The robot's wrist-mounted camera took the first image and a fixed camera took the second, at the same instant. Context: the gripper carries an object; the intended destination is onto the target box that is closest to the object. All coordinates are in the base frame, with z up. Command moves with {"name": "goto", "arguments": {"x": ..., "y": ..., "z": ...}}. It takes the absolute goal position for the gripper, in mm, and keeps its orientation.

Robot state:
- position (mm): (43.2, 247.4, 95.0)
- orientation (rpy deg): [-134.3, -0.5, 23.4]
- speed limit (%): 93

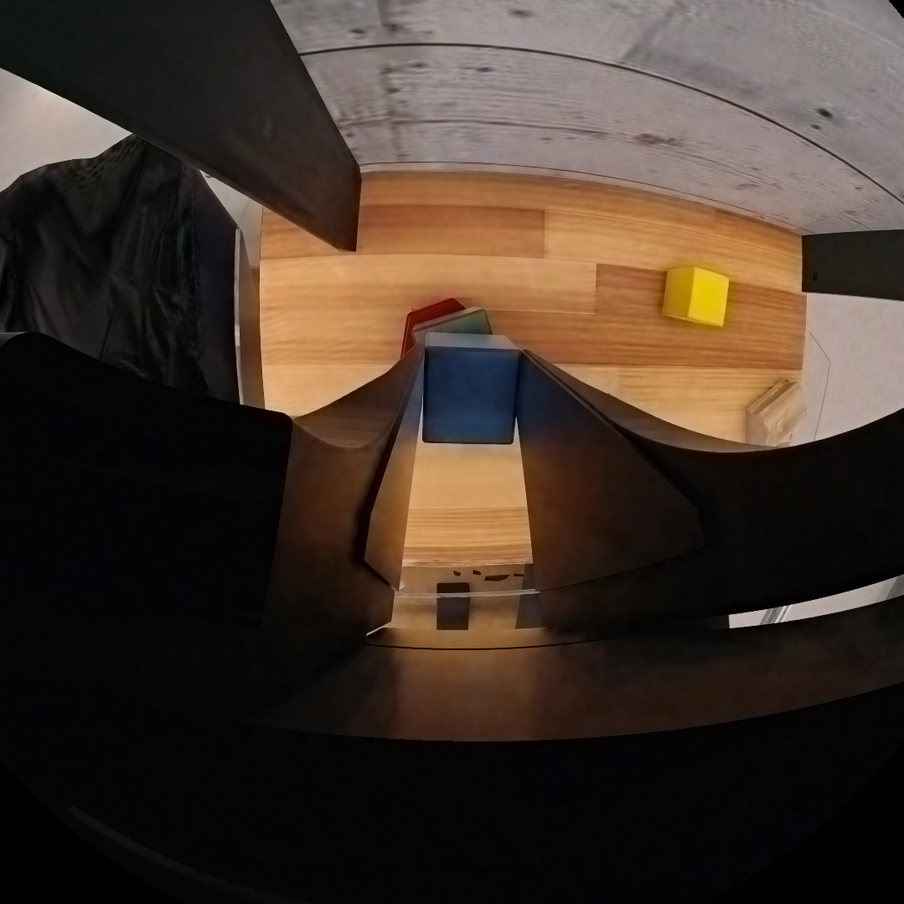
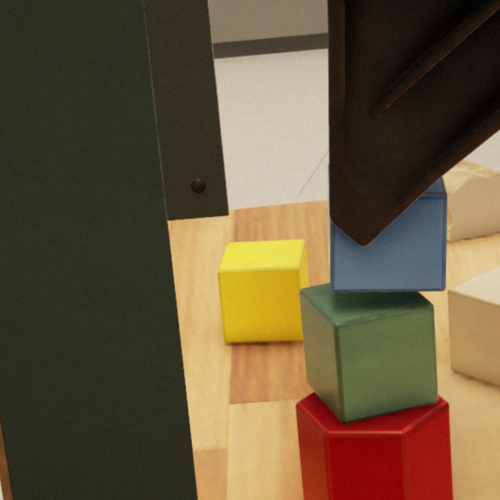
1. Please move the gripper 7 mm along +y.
{"name": "goto", "arguments": {"x": 43.2, "y": 254.4, "z": 95.0}}

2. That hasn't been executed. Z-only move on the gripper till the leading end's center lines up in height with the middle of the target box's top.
{"name": "goto", "arguments": {"x": 43.2, "y": 247.4, "z": 89.6}}
